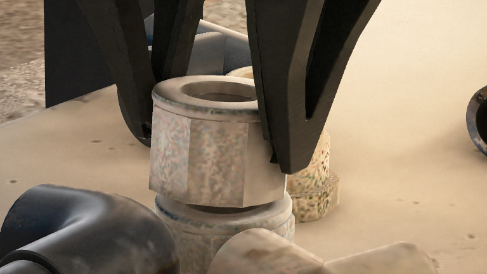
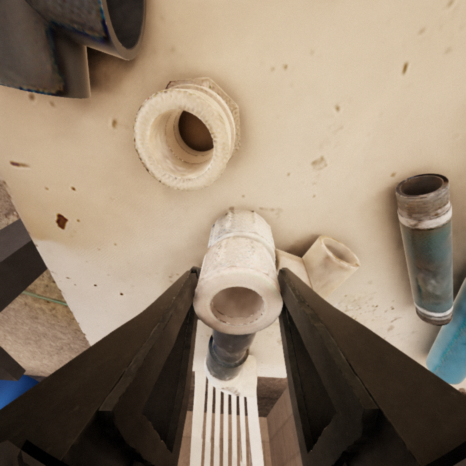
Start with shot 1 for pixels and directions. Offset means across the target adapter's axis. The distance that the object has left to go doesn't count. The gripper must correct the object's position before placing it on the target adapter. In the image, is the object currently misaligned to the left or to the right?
To the left
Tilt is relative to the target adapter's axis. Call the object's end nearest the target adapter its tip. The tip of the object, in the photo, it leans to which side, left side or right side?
left
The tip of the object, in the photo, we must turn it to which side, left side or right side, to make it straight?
right
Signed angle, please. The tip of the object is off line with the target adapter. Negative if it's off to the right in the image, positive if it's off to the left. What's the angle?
2.9°
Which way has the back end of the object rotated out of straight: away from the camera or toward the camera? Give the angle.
Away from the camera, 4.8°
